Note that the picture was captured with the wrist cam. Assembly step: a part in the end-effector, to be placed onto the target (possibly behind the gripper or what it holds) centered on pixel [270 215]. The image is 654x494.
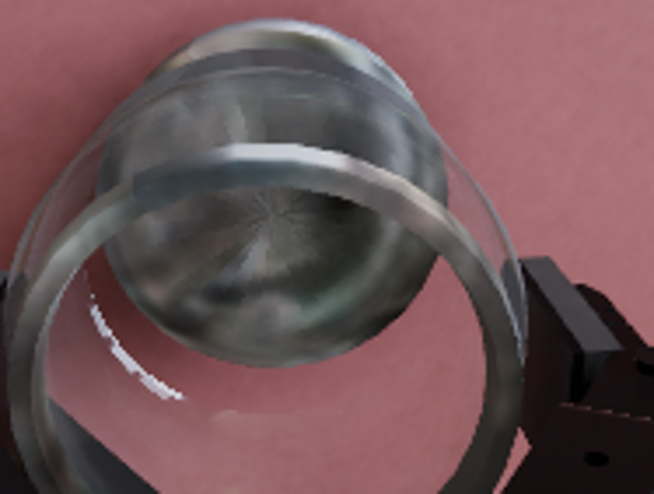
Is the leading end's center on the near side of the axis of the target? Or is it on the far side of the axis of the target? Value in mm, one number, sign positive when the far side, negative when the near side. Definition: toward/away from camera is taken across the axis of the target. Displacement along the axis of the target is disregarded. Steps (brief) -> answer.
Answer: Leading end at x=265, y=251, target at x=270, y=215
Gap along the axis ≈ 7.3 mm
Pushed straight on, it lands at x=266, y=238
Its miss has a component of 23.7 px to the far side
Scale that way ≈ 4.97 px/mm
Offset = 23.7 / 4.97 = 4.8 mm
So: 4.8
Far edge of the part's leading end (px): x=258, y=421
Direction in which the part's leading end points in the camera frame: [-0.02, -0.16, 0.99]
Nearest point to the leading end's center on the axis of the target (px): x=269, y=227
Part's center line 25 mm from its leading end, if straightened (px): x=263, y=303
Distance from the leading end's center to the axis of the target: 4.8 mm
